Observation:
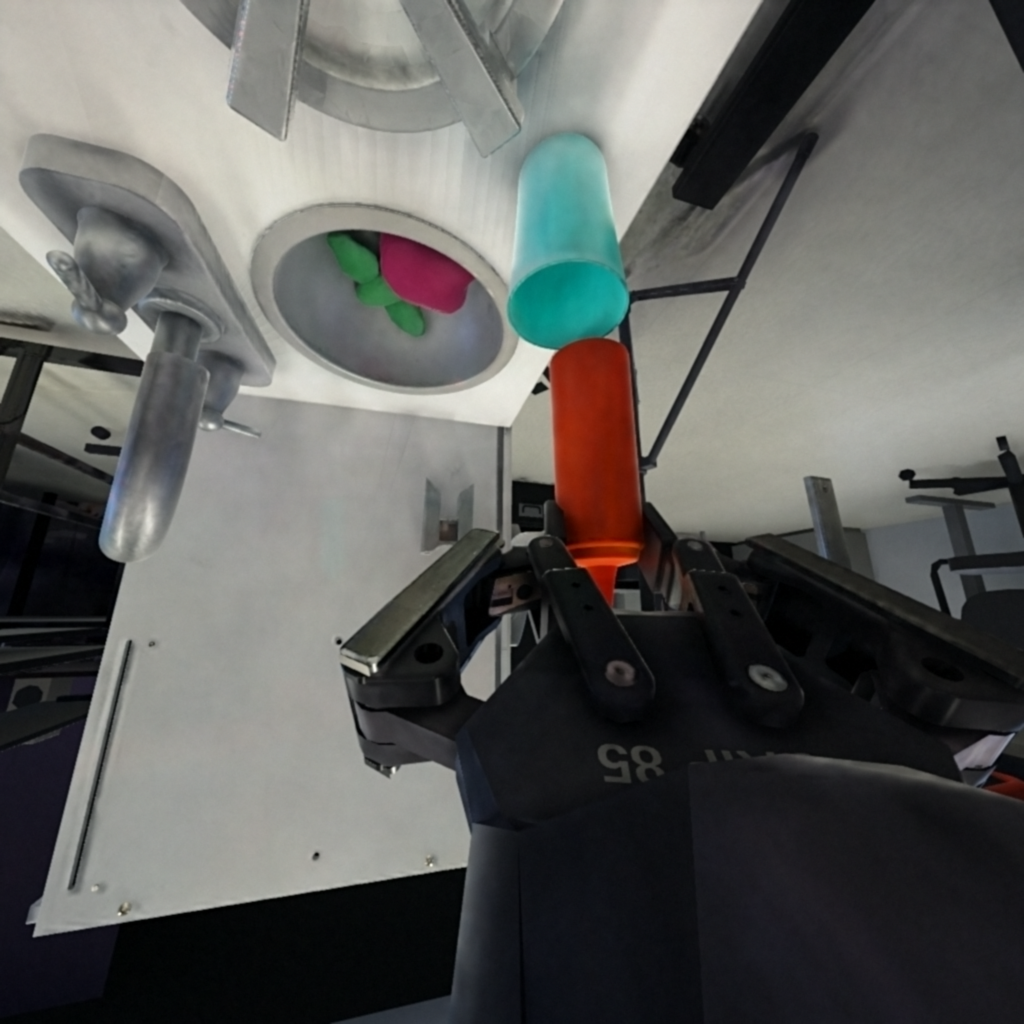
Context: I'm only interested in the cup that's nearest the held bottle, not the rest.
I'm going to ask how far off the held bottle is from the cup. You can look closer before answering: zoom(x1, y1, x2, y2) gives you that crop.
zoom(350, 200, 830, 680)
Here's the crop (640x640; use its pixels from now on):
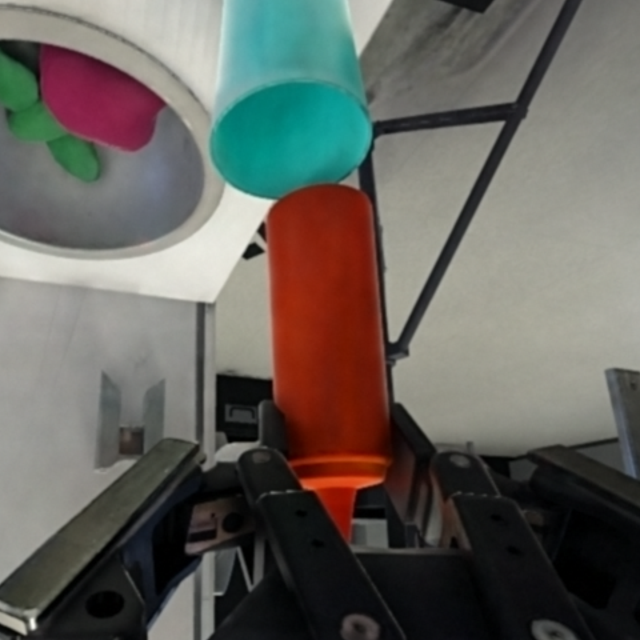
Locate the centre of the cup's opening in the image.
(288, 148)
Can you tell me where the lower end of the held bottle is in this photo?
(317, 215)
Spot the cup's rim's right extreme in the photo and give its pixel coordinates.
(368, 137)
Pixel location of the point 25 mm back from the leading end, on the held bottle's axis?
(321, 281)
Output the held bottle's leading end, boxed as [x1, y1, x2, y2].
[265, 180, 371, 243]
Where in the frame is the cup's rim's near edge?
(283, 83)
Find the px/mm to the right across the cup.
3.4
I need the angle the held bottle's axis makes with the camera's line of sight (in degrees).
56
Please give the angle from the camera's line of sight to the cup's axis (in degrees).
49
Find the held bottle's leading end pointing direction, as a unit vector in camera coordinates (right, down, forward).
[-0.01, -0.97, 0.23]
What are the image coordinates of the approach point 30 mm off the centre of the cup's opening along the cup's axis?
(291, 237)
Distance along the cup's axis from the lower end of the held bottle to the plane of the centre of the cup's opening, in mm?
6.2 mm
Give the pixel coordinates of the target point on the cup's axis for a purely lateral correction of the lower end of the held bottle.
(289, 166)
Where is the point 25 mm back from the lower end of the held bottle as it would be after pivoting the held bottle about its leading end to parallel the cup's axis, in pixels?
(320, 281)
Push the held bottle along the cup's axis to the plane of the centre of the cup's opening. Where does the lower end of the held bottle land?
(316, 199)
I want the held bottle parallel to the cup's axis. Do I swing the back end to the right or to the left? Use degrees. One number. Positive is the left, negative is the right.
1
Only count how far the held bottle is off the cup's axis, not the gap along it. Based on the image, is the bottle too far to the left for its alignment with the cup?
No
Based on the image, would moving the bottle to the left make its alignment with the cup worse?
No
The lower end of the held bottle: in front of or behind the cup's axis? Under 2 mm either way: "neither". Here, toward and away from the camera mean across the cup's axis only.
Behind
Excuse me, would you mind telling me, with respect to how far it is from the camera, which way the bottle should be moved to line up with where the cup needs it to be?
Nearer the camera
